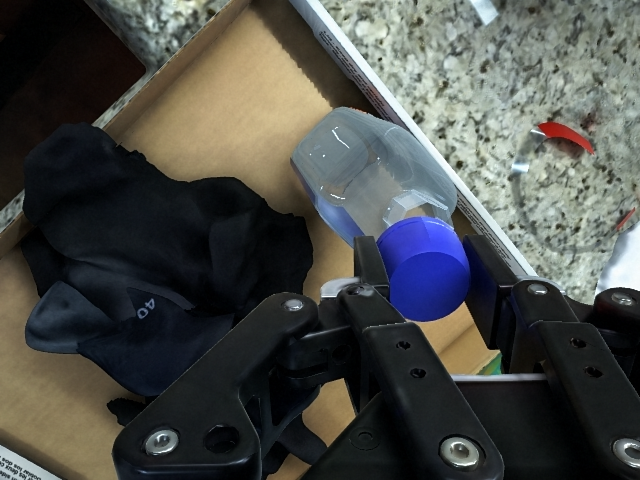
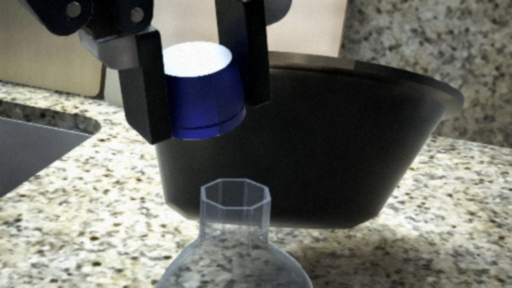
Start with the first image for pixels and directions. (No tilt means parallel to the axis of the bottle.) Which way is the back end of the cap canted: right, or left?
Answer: It's canted left.
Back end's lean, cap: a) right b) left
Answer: b
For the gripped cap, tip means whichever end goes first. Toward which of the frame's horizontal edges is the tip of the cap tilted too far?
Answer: Toward the top edge
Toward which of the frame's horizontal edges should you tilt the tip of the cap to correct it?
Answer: Toward the bottom edge
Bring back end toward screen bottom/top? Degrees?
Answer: Toward screen top, 5°
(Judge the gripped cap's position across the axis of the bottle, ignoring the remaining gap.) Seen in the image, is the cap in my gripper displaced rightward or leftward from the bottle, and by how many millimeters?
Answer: Leftward, 15.2 mm
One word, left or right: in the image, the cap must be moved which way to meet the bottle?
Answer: right
